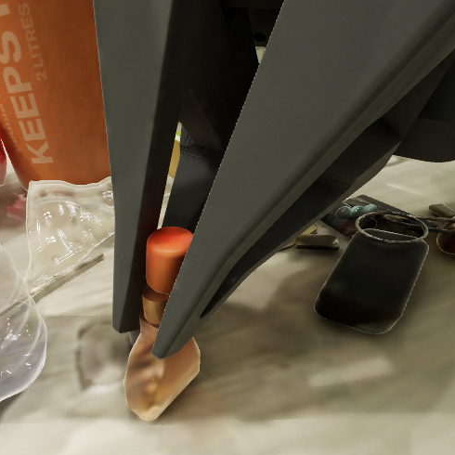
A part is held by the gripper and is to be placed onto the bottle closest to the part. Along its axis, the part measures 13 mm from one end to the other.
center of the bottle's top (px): (157, 290)
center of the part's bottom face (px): (168, 279)
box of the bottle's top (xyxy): [141, 279, 174, 301]
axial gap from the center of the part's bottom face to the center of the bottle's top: 3 mm
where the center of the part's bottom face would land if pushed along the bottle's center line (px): (168, 287)
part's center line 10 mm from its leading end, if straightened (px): (167, 248)
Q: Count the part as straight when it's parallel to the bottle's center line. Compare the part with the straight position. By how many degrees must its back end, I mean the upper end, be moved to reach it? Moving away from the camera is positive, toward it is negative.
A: +3.7°
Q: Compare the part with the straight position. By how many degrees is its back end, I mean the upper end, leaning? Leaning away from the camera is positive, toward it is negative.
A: -3.7°
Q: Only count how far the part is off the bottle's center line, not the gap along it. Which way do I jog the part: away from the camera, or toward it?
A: toward
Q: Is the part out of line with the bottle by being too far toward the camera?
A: No
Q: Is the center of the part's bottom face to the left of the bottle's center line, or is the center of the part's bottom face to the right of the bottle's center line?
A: right
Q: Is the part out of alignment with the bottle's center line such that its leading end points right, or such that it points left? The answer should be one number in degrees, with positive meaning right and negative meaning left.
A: -4.0
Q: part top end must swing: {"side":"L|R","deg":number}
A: {"side":"L","deg":4.0}
